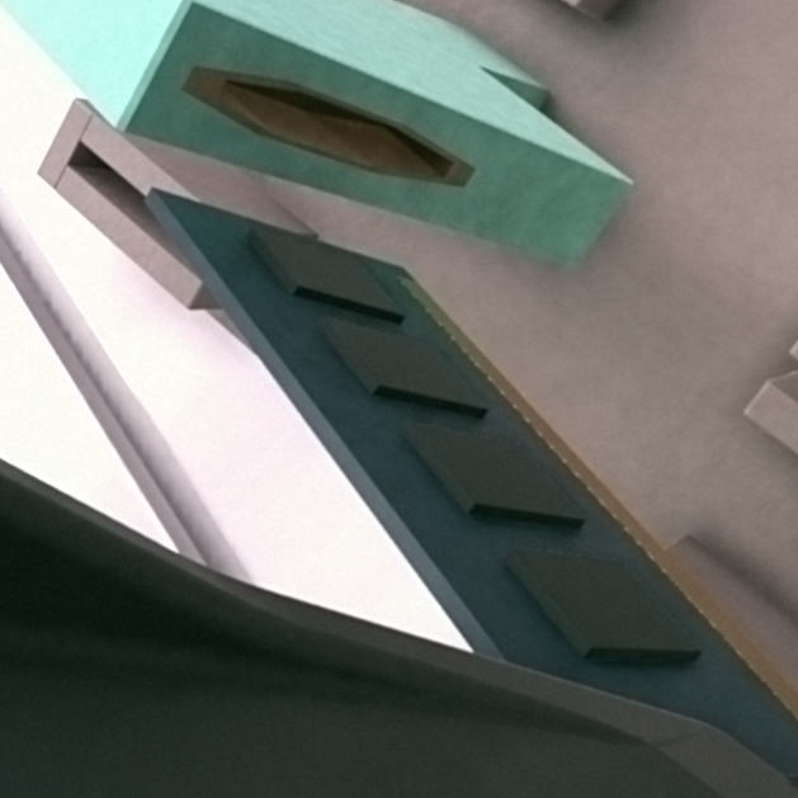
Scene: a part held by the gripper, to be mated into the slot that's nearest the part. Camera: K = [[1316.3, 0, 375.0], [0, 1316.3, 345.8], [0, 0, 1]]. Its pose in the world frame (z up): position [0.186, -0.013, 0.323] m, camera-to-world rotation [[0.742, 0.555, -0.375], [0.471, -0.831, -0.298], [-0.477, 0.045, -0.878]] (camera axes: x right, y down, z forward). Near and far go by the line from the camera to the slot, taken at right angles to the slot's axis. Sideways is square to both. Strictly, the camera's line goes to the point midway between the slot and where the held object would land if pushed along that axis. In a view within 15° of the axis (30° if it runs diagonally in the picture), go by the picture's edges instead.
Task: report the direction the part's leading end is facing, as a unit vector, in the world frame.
[-0.93, 0.06, -0.36]
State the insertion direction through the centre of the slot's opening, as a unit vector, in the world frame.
[-0.97, 0.04, -0.25]
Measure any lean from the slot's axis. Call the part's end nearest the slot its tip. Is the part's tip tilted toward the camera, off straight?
No.
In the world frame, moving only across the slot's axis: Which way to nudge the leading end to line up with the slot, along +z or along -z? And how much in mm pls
-z, 2.8 mm
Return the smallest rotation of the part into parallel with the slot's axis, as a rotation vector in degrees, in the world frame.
[0, 6, 1]
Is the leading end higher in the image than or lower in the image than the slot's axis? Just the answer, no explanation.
Lower
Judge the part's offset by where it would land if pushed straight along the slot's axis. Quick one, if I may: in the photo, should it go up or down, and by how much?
Up, 10.5 mm
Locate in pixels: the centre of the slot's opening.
(346, 133)
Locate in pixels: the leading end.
(284, 236)
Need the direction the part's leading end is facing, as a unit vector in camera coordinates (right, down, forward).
[-0.49, -0.58, 0.64]
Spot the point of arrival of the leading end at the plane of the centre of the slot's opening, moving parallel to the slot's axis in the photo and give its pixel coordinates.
(269, 221)
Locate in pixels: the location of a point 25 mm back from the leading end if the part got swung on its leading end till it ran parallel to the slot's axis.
(454, 406)
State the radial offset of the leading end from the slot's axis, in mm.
10.5 mm
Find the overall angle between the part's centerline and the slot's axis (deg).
6°
